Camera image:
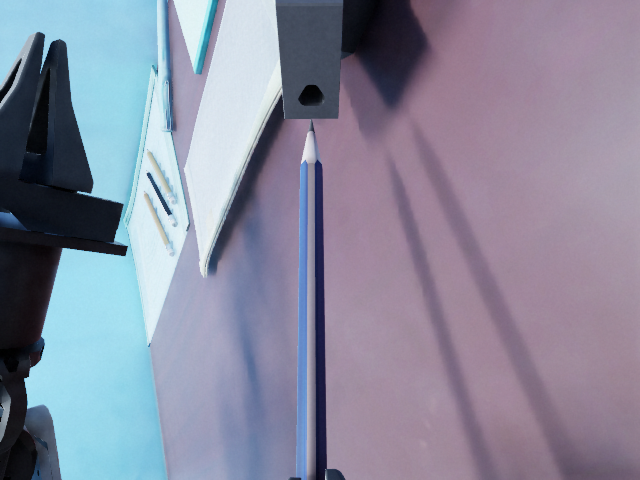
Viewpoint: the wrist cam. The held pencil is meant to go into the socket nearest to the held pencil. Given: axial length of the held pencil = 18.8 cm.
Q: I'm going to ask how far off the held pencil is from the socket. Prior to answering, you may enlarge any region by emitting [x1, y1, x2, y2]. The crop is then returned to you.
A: [220, 70, 370, 220]
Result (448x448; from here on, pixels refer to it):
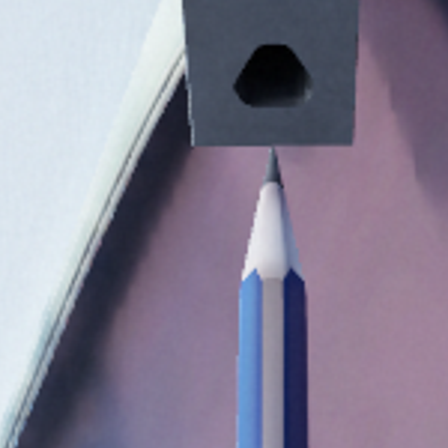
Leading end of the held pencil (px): x=272, y=148
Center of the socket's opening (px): x=274, y=79
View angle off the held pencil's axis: 48 deg
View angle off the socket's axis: 38 deg
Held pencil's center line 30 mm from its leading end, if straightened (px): x=272, y=350
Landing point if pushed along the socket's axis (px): x=273, y=112
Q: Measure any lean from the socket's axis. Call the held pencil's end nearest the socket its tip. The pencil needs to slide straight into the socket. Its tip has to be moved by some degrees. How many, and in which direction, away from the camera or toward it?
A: 8 degrees, away from the camera.
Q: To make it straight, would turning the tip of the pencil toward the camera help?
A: No
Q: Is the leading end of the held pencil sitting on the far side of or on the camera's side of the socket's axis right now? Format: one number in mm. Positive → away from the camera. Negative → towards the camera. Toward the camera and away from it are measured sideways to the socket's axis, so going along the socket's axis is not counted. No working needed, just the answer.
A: 4.7
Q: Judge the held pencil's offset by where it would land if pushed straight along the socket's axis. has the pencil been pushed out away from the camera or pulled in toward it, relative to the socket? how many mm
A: pushed out away from the camera, 4.7 mm
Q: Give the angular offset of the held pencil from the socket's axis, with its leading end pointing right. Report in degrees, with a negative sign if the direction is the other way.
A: 0
